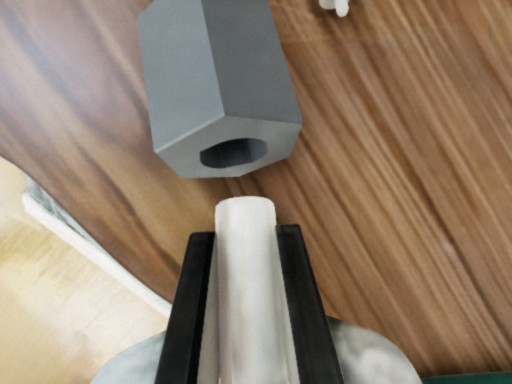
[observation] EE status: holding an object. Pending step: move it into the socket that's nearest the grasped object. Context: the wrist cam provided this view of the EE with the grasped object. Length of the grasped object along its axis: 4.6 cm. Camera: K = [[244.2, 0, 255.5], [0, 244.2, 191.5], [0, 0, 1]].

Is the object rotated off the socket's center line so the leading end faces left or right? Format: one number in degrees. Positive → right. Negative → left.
8.1

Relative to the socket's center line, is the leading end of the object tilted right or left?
right

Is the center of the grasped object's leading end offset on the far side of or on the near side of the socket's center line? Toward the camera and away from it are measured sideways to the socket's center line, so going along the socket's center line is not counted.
far side

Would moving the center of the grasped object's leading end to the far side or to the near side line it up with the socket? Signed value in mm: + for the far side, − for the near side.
-10.3

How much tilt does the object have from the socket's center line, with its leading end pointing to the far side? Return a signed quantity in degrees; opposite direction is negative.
3.5

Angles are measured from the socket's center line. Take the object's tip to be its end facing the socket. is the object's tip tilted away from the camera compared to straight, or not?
yes
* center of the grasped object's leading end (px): (243, 203)
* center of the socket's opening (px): (233, 154)
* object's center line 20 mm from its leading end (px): (247, 273)
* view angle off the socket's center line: 67.4°
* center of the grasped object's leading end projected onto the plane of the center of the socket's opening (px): (236, 167)
